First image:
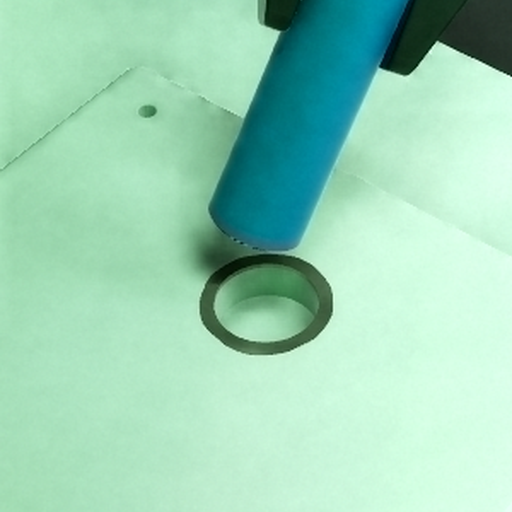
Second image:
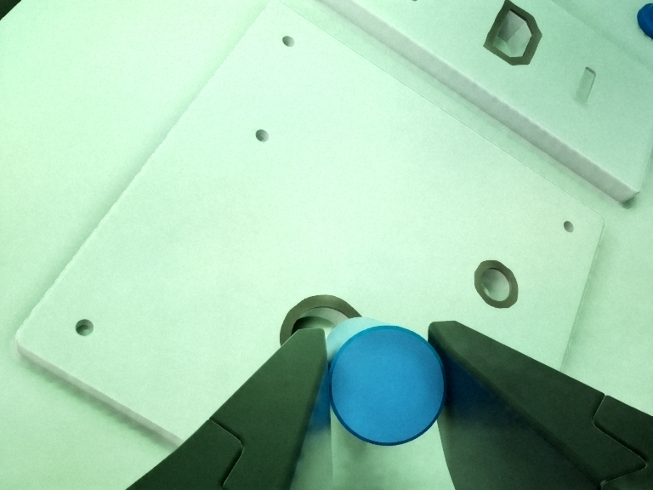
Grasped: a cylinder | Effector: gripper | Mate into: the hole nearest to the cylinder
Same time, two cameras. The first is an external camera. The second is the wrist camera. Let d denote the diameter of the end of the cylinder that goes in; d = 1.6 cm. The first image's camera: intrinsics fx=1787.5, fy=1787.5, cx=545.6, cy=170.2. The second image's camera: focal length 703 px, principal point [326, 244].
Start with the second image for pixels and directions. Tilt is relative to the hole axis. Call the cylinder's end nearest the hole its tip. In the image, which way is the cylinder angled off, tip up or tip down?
Tip up

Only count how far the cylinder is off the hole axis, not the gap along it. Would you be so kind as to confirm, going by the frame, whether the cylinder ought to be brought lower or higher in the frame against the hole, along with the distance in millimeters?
Higher, 5.5 mm

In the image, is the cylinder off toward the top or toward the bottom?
Bottom

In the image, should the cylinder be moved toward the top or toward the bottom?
Top

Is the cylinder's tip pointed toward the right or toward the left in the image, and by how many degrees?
Toward the right, 18°

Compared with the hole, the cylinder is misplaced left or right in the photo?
Right

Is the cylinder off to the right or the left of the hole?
It's off to the right.

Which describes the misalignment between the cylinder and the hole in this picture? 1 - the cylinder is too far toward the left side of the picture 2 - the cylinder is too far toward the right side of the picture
2
